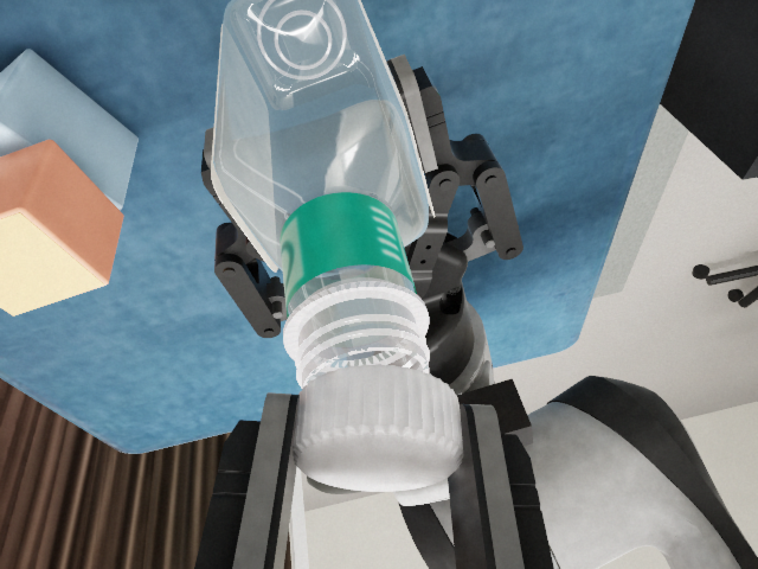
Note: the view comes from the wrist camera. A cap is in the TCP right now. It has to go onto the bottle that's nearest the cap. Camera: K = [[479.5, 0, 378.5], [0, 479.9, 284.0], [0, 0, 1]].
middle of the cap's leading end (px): (377, 405)
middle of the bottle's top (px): (367, 383)
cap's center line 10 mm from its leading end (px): (377, 448)
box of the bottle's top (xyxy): [303, 347, 429, 413]
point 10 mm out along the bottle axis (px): (374, 423)
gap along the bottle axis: 6 mm
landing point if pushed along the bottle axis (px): (373, 383)
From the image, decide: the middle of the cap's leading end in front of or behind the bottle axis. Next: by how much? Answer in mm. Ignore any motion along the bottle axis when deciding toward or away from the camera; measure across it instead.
0 mm
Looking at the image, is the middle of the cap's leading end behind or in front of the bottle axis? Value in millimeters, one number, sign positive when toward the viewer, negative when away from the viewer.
0
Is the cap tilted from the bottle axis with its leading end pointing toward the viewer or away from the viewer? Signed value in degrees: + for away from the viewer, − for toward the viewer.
1
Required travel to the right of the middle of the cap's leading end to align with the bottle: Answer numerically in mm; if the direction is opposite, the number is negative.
-1
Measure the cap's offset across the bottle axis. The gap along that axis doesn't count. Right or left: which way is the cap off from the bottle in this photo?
It's off to the right.
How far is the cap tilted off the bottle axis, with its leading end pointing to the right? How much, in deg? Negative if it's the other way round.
12
